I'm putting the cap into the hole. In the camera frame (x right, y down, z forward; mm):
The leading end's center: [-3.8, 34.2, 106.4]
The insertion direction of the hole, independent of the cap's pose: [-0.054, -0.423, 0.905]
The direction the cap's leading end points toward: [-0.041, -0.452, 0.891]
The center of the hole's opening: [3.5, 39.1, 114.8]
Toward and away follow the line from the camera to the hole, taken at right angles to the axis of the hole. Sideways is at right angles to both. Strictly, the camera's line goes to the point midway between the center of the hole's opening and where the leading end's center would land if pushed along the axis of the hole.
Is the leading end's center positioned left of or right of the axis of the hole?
left

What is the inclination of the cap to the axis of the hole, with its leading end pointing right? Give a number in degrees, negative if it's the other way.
1

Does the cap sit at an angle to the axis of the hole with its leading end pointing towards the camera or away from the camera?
towards

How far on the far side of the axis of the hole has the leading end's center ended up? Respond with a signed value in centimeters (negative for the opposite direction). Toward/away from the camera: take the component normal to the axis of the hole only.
-0.8
